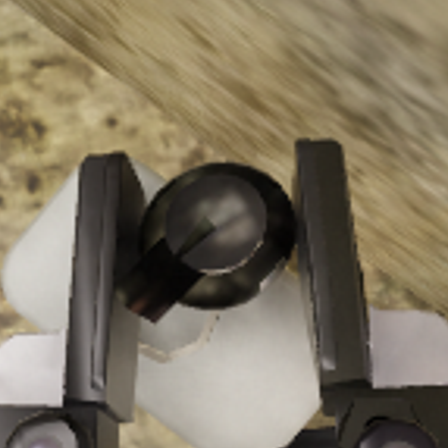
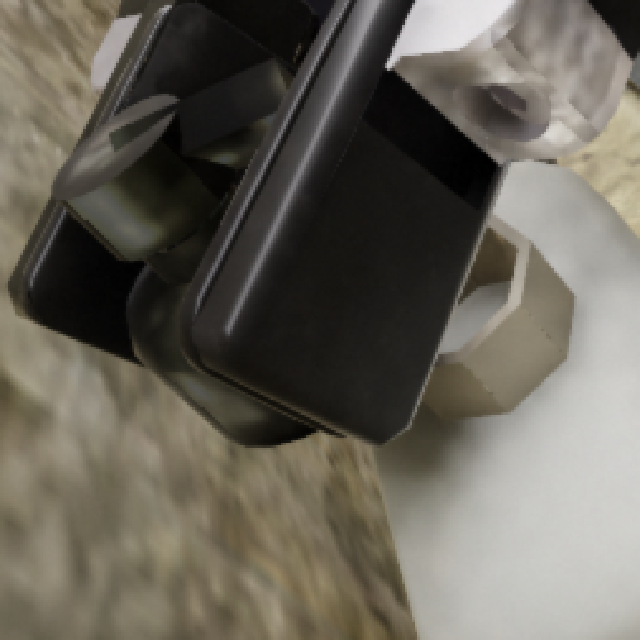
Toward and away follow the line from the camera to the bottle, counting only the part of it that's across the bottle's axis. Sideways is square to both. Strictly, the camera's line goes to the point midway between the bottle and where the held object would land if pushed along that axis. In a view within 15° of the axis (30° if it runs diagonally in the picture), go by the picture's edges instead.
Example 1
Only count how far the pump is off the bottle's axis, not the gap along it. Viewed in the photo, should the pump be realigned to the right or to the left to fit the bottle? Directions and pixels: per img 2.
Right
